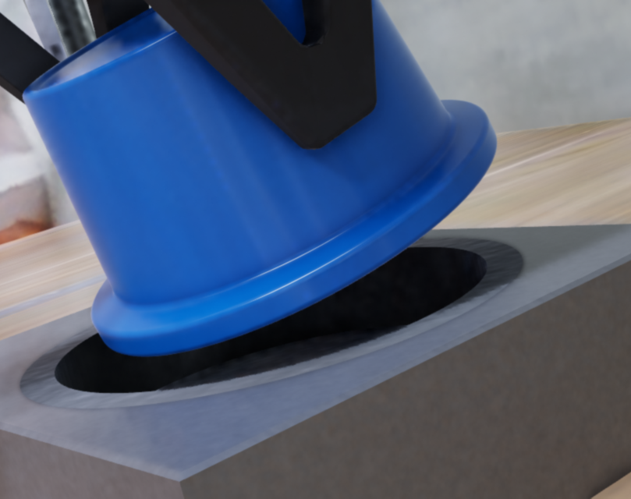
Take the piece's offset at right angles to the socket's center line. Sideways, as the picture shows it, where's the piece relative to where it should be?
Too far right
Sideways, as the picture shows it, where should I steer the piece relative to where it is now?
Further left
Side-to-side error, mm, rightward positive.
8.3 mm
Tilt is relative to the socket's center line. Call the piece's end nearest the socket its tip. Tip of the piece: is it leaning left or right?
Right.
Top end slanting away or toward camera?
toward
